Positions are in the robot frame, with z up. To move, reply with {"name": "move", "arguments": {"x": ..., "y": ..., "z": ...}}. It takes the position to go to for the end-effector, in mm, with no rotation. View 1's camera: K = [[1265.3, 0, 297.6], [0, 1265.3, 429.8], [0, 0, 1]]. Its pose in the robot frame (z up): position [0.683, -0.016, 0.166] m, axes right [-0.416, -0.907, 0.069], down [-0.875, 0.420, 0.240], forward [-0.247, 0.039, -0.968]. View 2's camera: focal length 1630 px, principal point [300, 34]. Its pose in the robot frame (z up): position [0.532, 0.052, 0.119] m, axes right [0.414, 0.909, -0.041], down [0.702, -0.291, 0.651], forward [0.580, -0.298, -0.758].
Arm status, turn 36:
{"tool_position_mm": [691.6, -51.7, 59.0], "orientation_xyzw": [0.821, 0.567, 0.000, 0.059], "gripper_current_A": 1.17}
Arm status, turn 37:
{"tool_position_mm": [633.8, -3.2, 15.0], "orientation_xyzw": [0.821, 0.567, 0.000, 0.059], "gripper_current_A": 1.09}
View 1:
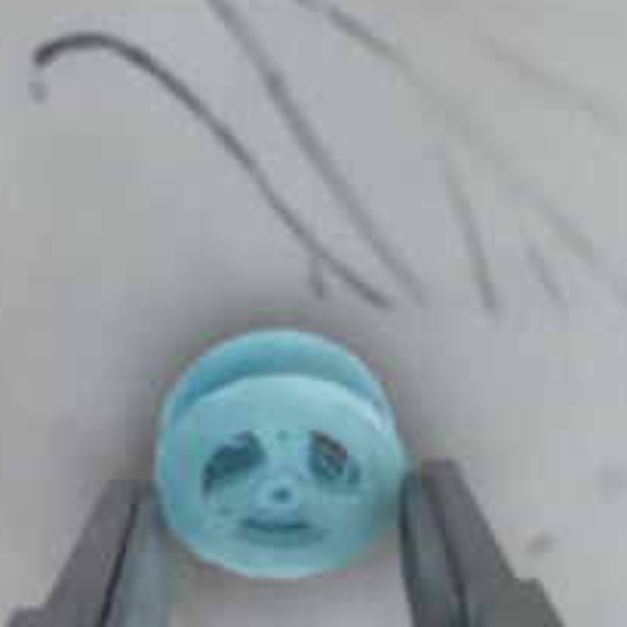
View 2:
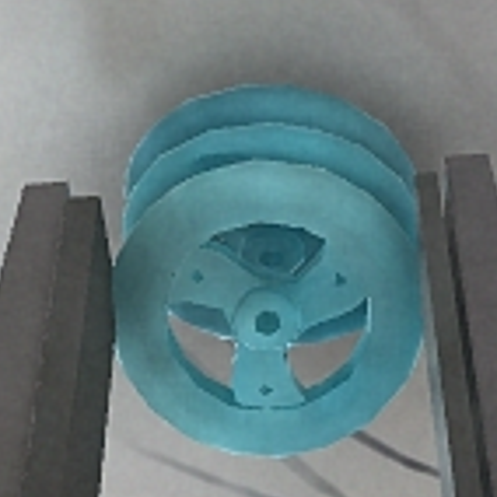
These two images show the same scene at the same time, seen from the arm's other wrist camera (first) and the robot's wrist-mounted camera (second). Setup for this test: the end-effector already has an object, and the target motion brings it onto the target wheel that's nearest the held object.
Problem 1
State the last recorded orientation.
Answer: [0.821, 0.567, 0.000, 0.059]
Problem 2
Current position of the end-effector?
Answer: [633.8, -3.2, 15.0]
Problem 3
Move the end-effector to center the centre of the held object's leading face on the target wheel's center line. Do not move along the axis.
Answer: {"name": "move", "arguments": {"x": 634.3, "y": -3.4, "z": 15.0}}
